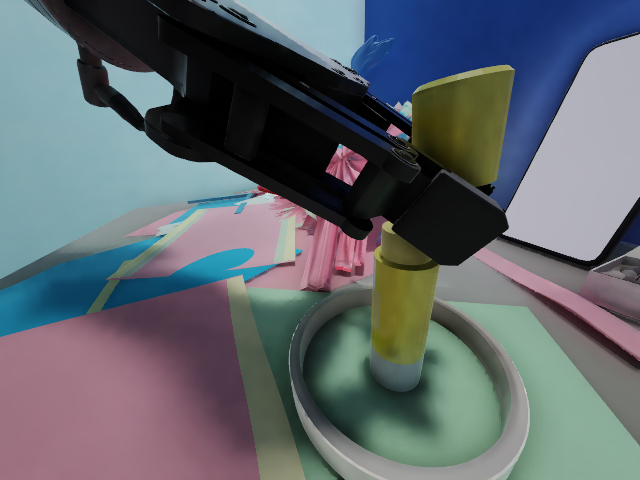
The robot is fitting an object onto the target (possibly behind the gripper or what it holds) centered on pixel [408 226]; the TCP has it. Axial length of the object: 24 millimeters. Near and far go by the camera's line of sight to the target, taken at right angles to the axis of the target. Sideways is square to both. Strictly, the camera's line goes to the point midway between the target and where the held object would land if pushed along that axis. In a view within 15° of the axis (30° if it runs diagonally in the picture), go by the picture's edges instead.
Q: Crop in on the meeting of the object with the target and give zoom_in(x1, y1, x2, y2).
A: zoom_in(310, 0, 570, 260)
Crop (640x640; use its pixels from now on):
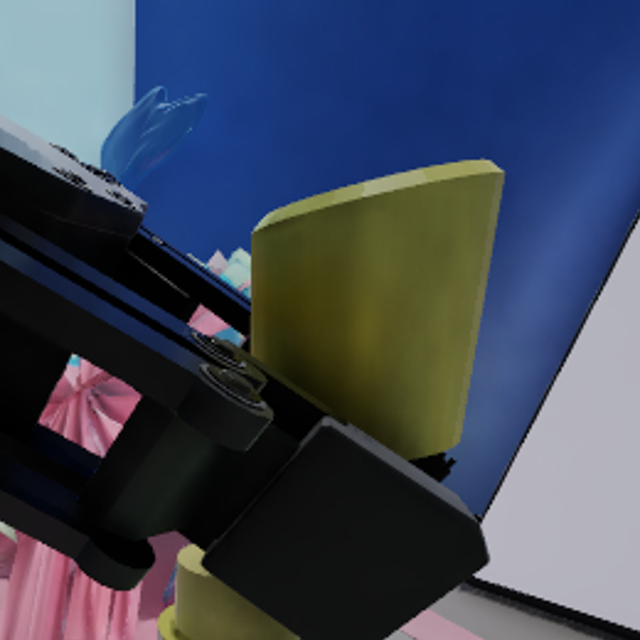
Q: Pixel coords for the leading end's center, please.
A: [346, 442]
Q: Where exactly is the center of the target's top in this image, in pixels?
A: [242, 558]
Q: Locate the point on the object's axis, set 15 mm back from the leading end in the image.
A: [358, 297]
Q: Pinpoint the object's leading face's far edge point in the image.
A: [343, 424]
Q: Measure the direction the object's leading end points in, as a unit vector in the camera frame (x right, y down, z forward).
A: [0.16, 0.89, 0.42]
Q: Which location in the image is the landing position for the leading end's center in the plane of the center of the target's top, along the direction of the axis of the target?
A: [327, 558]
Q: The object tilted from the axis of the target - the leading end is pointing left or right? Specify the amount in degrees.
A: right, 5°
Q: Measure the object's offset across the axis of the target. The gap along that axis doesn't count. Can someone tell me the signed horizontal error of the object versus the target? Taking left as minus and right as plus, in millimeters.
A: +9.7 mm
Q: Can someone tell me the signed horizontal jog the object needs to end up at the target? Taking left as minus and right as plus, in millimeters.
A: -9.7 mm
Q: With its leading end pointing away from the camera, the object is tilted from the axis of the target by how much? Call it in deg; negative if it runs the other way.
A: +4
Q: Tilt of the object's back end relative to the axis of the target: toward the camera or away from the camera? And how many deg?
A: toward, 4°
